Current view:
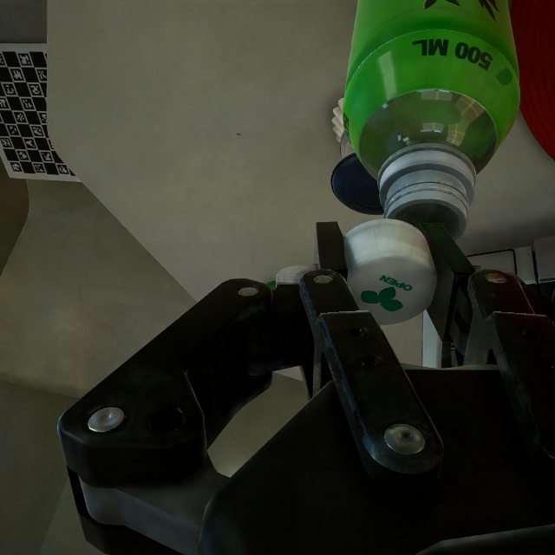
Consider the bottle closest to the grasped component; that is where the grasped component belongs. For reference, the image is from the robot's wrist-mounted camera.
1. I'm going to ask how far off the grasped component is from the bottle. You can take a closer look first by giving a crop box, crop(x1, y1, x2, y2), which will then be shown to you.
crop(240, 140, 500, 400)
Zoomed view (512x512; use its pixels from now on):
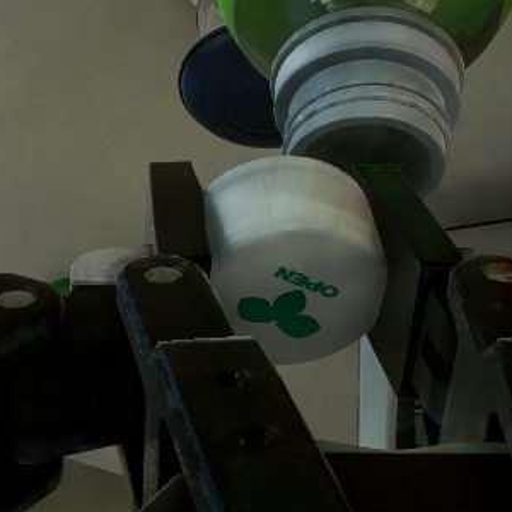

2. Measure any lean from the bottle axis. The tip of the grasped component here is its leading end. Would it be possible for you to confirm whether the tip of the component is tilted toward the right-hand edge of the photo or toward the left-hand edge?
It is tilted toward the left-hand edge.

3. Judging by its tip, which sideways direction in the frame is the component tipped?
Left

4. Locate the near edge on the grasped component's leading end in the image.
x=271, y=152

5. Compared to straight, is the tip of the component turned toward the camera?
No

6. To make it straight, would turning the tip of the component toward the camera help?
Yes

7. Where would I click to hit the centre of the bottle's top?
x=364, y=169

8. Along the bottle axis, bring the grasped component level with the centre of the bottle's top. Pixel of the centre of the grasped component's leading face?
x=279, y=167

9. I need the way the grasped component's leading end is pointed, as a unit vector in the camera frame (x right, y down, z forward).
[0.01, -0.67, 0.74]

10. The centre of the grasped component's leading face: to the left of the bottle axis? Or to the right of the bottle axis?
left

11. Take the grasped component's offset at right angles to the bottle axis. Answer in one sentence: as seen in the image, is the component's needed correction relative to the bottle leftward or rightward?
Its needed correction is rightward.

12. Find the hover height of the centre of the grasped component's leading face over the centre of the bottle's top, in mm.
12.7
